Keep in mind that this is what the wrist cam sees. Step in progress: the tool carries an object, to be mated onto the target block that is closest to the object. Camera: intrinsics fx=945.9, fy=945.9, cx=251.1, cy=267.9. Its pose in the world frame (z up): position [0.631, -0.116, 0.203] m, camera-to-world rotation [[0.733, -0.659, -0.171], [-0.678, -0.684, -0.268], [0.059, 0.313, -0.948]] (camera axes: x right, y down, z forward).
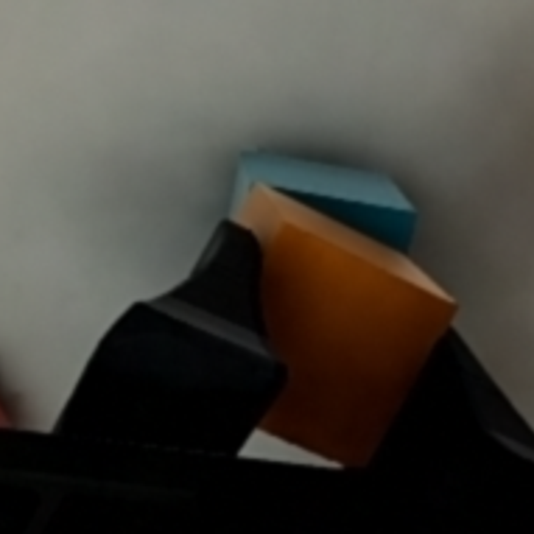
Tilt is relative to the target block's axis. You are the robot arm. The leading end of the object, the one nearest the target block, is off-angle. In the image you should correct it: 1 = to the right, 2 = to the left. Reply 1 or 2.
1

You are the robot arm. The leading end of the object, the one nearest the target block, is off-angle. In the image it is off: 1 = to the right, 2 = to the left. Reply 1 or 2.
2

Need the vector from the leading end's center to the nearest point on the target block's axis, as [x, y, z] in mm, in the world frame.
[6.4, -2.7, 0.0]

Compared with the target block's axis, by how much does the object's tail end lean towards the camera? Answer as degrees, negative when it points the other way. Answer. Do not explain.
1

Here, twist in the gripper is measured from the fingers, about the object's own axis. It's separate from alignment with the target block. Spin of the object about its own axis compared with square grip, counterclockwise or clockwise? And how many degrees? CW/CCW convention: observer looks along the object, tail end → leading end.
1° clockwise

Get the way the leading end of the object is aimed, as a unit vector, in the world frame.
[-0.08, 0.01, -1.00]

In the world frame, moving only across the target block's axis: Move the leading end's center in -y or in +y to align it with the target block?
-y

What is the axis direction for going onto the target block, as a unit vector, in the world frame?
[0.00, 0.00, -1.00]

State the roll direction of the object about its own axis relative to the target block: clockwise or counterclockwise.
clockwise

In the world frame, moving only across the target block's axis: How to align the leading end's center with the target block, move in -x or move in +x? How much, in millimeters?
6.4 mm +x
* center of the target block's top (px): (317, 278)
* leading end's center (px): (291, 292)
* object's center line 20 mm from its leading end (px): (306, 320)
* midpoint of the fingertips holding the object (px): (317, 292)
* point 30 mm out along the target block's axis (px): (335, 325)
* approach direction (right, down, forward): [-0.06, -0.31, 0.95]
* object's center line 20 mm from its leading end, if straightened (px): (300, 324)
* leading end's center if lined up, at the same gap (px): (319, 283)
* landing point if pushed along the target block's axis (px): (289, 288)
